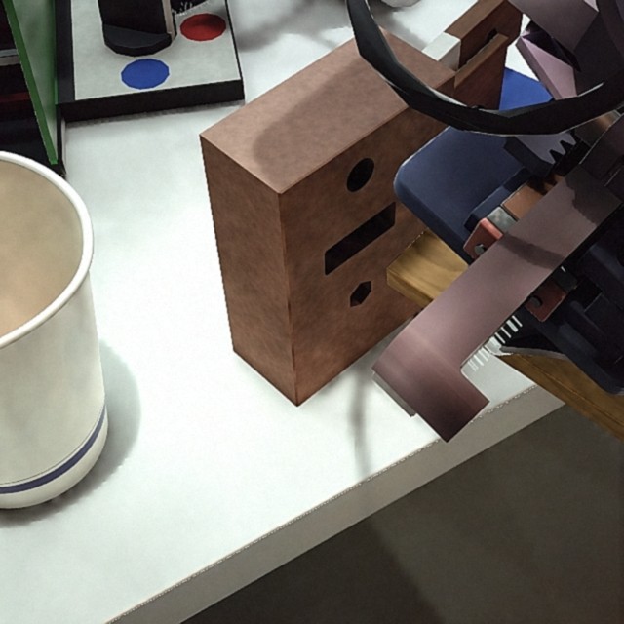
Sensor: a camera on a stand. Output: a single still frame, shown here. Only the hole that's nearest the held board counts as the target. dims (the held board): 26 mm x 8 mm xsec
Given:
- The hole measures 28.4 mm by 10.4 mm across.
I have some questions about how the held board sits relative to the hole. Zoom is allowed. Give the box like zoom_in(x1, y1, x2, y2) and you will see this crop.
zoom_in(250, 80, 460, 290)
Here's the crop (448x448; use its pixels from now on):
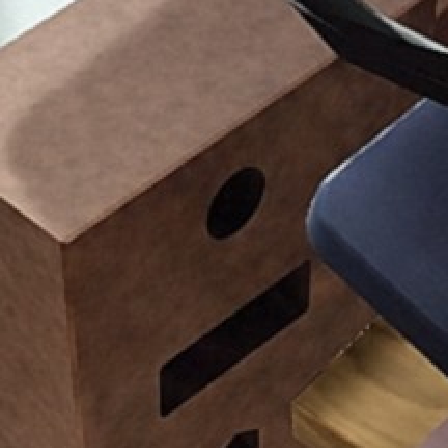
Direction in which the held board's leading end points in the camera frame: [-0.73, -0.52, 0.44]
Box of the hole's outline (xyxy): [158, 256, 310, 420]
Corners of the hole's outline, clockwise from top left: [158, 368], [310, 256], [309, 310], [160, 420]
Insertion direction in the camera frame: [-0.68, -0.55, 0.48]
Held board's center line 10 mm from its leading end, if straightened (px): [409, 397]
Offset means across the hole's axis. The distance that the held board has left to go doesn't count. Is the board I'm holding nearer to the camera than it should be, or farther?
It's farther than it should be.
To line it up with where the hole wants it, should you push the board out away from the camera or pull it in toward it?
Pull in
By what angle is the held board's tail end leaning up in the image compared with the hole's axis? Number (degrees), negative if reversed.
3
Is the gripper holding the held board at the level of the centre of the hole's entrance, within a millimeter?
No
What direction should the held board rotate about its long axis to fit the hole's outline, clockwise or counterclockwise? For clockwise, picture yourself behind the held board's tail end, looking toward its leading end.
Clockwise
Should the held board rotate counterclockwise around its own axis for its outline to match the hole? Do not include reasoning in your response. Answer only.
No
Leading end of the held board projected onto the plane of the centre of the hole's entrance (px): [277, 302]
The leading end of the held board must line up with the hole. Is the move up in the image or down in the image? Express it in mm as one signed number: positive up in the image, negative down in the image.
-7.1
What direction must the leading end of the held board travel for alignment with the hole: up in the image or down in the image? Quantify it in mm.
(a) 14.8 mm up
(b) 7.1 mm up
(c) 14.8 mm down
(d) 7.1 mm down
d
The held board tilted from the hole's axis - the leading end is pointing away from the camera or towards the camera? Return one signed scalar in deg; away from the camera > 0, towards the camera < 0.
-2
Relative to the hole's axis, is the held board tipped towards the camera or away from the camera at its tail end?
Away
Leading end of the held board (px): [353, 356]
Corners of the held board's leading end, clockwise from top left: [287, 400], [415, 277], [415, 315], [290, 436]
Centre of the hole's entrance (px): [236, 338]
